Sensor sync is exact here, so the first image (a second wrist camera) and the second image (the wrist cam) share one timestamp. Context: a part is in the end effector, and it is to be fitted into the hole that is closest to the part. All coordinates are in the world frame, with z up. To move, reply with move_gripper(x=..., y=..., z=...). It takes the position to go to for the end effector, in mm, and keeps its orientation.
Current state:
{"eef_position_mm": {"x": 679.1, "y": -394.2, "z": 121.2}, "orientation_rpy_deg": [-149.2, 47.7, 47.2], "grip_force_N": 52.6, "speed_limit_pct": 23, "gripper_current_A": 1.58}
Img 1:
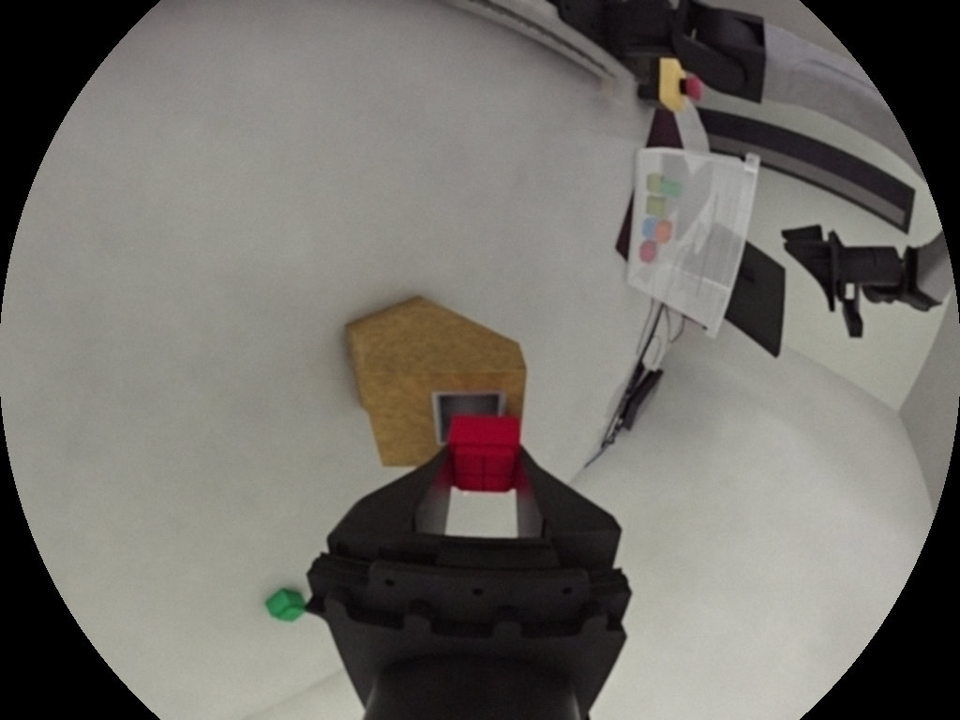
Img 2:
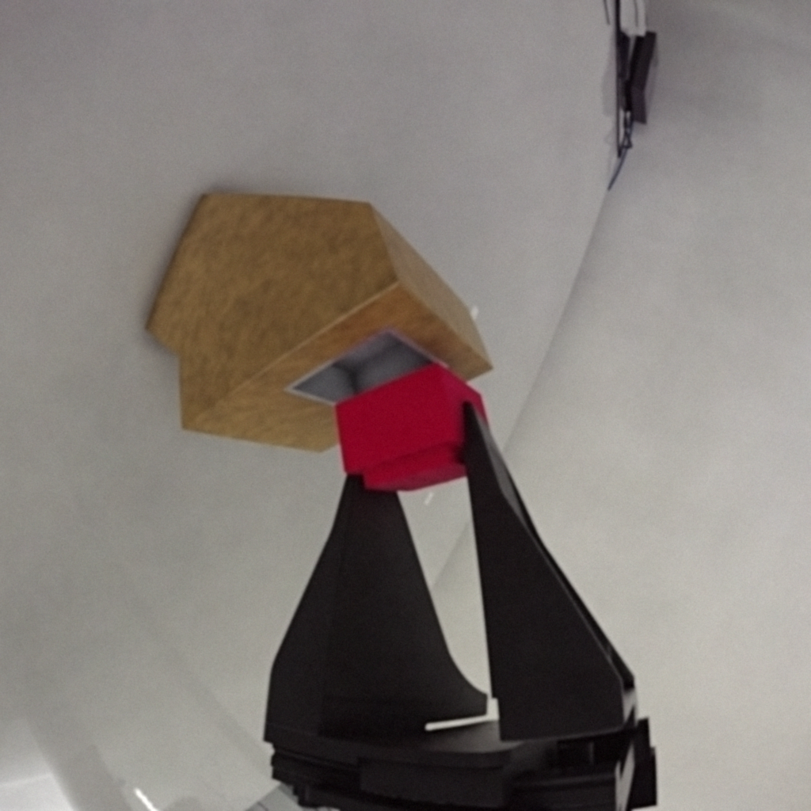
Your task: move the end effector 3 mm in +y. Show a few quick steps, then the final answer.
Now at {"x": 679.1, "y": -394.2, "z": 121.2}
Move by {"x": 0.0, "y": 3.0, "z": 0.0}
x: 679.1 + 0.0 = 679.1
y: -394.2 + 3.0 = -391.2
z: 121.2 + 0.0 = 121.2
Answer: move_gripper(x=679.1, y=-391.2, z=121.2)
